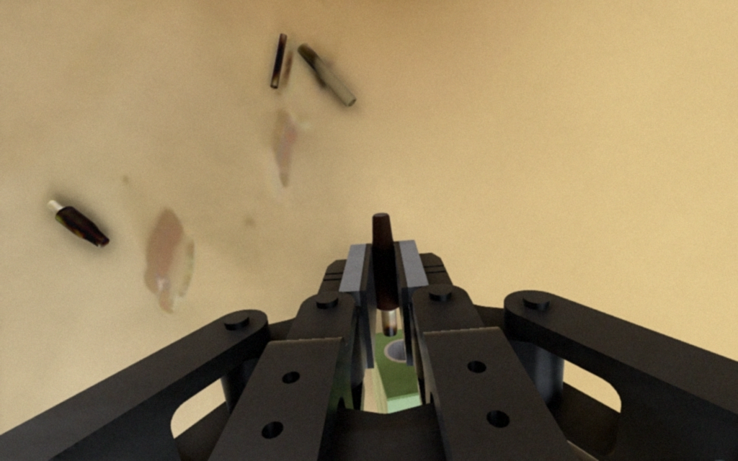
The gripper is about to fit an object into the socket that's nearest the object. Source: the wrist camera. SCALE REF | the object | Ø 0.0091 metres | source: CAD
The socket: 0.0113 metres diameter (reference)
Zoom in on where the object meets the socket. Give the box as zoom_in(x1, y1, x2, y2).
zoom_in(330, 260, 490, 420)
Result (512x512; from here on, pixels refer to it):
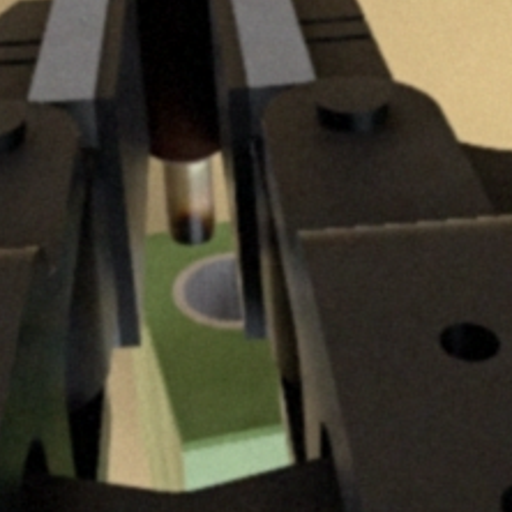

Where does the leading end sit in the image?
(192, 232)

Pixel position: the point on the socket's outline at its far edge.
(231, 258)

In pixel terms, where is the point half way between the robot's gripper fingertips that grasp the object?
(175, 58)

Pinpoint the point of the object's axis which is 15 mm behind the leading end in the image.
(182, 110)

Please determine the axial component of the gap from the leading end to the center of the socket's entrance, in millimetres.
6

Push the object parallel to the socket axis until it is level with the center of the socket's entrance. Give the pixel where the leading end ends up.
(196, 281)

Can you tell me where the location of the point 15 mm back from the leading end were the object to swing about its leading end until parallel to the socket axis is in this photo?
(182, 110)

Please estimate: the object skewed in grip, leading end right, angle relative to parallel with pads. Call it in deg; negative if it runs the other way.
0

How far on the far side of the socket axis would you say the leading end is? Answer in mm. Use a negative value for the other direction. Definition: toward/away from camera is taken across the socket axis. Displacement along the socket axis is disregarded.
2

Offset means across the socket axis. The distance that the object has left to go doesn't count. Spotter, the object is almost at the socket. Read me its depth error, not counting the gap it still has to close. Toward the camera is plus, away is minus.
-2 mm
